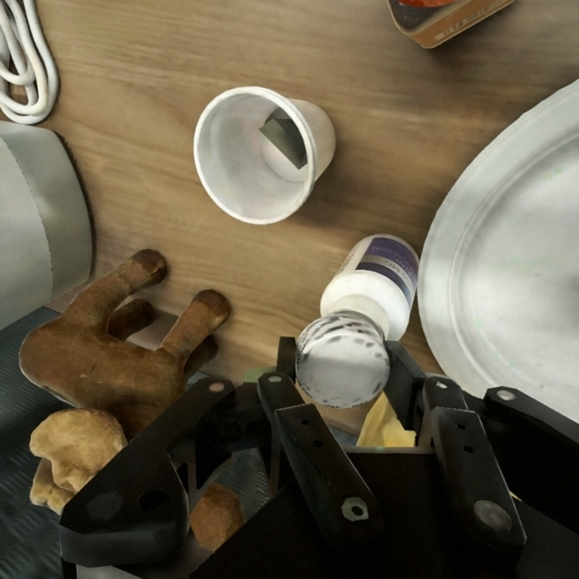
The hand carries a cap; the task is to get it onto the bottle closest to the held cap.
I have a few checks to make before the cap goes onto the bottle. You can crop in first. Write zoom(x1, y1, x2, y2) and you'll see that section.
zoom(270, 250, 430, 410)
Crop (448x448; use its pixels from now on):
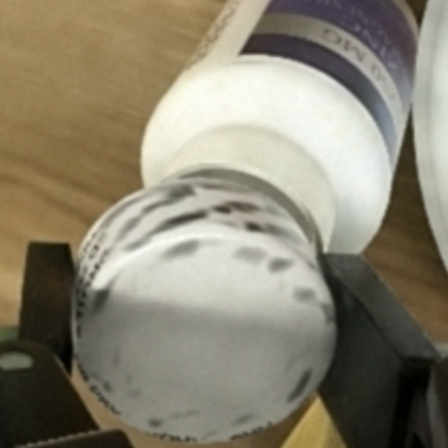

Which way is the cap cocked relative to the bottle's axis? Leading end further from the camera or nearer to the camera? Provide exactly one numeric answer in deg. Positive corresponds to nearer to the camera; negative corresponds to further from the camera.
-12

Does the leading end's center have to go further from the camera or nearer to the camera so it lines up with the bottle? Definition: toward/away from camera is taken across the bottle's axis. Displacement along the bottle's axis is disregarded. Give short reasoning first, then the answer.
Leading end at [191, 278], bottle at [230, 241]
Gap along the axis ≈ 11.3 mm
Pushed straight on, it lands at [210, 240]
Its miss has a component of 7.4 px further from the camera
Scale that way ≈ 4.66 px/mm
Offset = 7.4 / 4.66 = 1.6 mm
Answer: nearer

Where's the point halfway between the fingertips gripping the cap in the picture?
[187, 297]

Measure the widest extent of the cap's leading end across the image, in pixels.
238 px

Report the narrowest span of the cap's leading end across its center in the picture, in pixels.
199 px

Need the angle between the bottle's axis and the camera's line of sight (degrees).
38°

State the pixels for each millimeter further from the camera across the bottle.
4.7

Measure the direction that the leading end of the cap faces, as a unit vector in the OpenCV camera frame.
[0.00, -0.40, 0.92]

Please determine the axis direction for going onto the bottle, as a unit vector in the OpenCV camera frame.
[0.39, -0.45, 0.80]

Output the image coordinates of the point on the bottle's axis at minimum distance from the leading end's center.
[213, 280]

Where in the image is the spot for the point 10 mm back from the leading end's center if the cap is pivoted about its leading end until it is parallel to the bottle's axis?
[173, 316]
